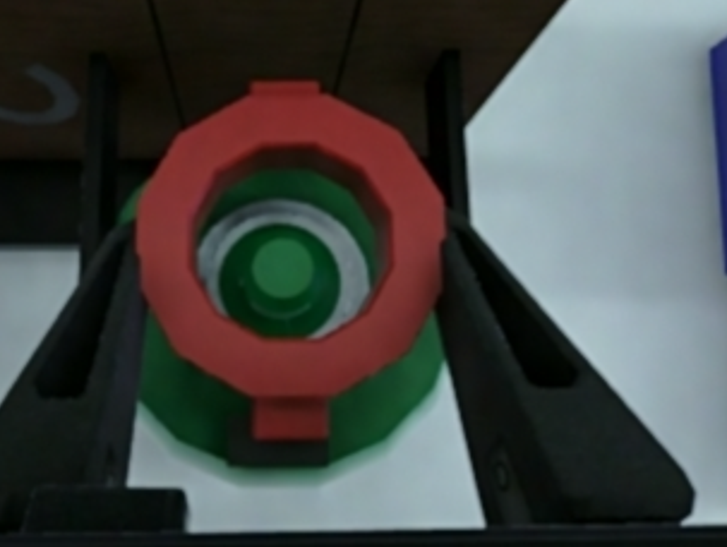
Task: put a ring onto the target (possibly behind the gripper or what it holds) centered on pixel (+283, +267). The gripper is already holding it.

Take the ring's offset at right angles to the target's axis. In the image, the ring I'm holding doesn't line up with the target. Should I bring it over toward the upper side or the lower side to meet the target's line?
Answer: lower
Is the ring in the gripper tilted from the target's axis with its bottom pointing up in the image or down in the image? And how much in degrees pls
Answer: 1 degree up
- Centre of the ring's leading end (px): (286, 255)
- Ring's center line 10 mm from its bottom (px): (289, 244)
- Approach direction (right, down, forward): [0.02, 0.16, 0.99]
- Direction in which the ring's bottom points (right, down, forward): [0.02, 0.14, 0.99]
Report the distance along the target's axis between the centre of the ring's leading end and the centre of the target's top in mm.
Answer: Unclear from nearly end-on: roughly 0 to 6 mm. A look from the side would help.
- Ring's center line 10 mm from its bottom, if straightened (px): (289, 243)
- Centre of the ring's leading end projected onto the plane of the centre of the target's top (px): (285, 258)
